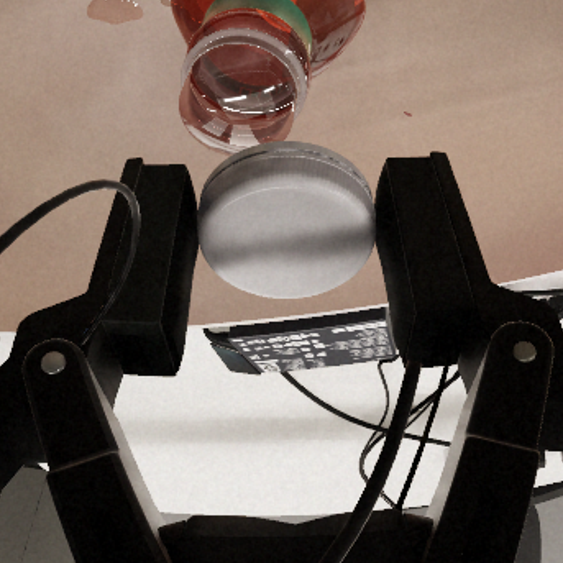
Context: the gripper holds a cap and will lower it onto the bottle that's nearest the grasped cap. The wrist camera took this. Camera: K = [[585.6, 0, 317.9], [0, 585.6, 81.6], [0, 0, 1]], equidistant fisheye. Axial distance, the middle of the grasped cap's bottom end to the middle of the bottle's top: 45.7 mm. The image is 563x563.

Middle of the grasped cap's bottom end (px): [286, 210]
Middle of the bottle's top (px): [235, 112]
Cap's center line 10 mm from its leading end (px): [287, 241]
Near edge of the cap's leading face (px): [303, 141]
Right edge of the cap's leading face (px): [369, 220]
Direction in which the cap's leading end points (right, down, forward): [-0.06, -0.50, 0.86]
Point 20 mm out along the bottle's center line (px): [224, 153]
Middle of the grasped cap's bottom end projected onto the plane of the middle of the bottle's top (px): [298, 103]
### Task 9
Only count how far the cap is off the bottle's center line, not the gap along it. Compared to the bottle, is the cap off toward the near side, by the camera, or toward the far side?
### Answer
Toward the near side, 7.7 mm.
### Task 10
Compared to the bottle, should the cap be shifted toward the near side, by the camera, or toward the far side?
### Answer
Toward the far side, 7.7 mm.
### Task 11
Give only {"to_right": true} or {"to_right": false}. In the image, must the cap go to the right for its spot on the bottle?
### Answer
{"to_right": false}
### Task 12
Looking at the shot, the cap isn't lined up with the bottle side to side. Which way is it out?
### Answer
Right
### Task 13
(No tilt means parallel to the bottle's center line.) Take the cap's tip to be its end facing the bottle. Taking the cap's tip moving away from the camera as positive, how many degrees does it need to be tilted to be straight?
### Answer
-2°
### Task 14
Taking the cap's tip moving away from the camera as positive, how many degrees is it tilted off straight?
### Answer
2°
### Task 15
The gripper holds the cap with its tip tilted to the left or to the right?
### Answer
The tip is tilted to the left.
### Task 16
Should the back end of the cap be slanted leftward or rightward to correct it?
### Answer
It should be slanted leftward.
